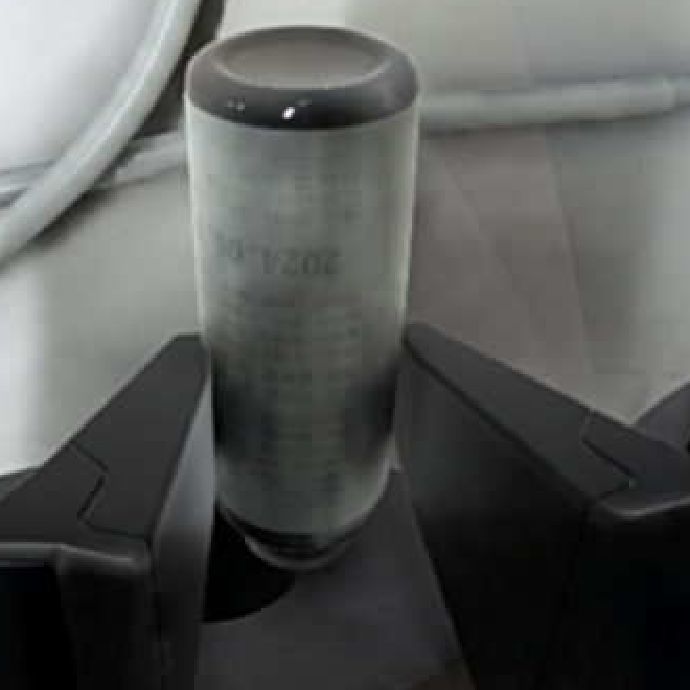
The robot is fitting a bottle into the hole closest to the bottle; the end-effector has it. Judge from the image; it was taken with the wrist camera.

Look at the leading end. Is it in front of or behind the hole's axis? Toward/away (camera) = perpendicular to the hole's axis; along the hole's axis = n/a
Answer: Behind

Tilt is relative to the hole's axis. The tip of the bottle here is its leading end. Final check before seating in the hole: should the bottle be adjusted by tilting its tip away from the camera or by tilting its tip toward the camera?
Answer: It should be adjusted by tilting its tip 15° toward the camera.

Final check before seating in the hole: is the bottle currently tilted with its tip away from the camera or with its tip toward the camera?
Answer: It is tilted with its tip 15° away from the camera.

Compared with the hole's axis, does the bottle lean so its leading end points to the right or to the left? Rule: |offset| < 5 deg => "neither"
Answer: neither
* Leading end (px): (297, 525)
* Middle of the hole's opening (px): (198, 556)
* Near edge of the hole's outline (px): (193, 623)
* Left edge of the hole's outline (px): (95, 555)
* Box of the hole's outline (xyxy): [94, 501, 302, 623]
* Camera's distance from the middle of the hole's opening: 12.9 cm
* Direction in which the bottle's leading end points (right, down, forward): [0.05, 0.86, 0.51]
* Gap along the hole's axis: 0.22 cm
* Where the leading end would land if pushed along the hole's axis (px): (297, 537)
